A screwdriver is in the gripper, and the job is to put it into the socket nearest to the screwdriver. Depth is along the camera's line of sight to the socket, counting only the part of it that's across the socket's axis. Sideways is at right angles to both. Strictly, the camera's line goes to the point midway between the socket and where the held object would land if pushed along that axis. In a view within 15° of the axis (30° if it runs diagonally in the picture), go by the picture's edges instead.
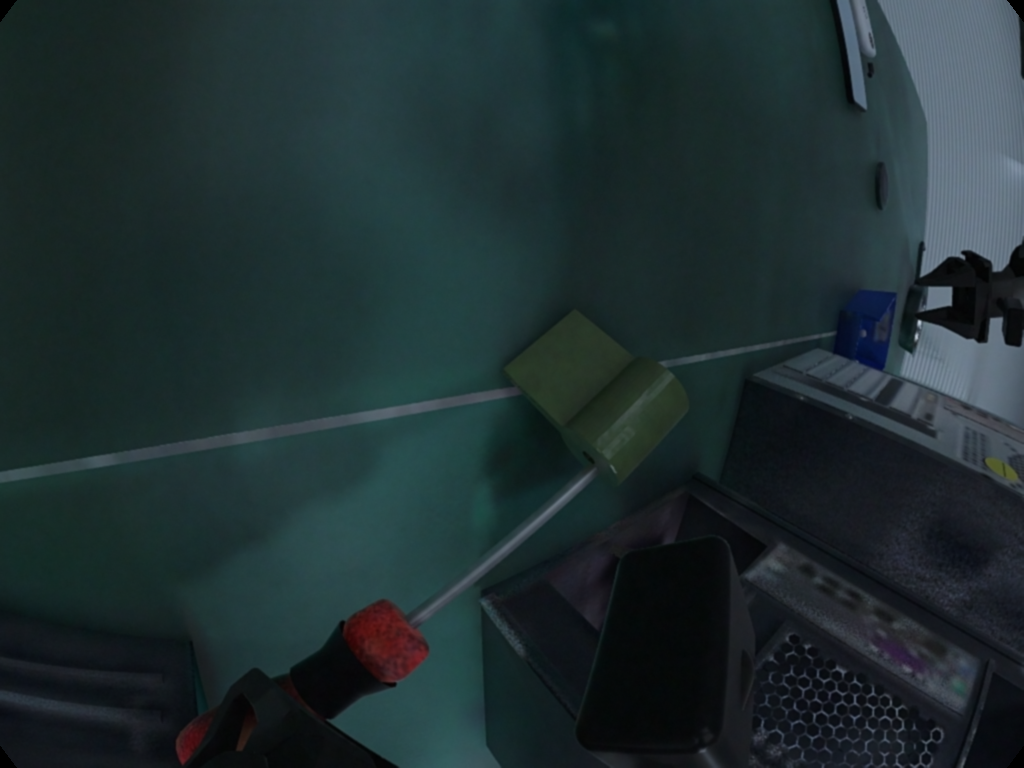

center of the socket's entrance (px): (588, 457)
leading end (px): (594, 468)
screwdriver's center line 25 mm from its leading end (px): (547, 511)
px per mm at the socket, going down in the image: 2.6
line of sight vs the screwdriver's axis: 65 deg
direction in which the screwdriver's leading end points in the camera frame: [0.74, -0.54, 0.40]
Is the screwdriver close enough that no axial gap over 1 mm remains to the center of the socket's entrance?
yes
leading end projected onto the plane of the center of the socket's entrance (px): (596, 466)
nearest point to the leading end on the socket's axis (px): (586, 459)
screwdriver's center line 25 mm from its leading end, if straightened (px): (546, 513)
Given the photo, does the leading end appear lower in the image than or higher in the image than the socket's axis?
lower
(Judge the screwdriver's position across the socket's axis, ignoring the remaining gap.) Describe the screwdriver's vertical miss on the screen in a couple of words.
Too far down
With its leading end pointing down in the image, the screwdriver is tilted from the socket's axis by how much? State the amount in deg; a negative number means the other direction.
1
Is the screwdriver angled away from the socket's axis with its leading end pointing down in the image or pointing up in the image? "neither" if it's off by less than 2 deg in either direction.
neither
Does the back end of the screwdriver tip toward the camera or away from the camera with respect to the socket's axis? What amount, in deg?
11 deg toward
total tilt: 11 deg
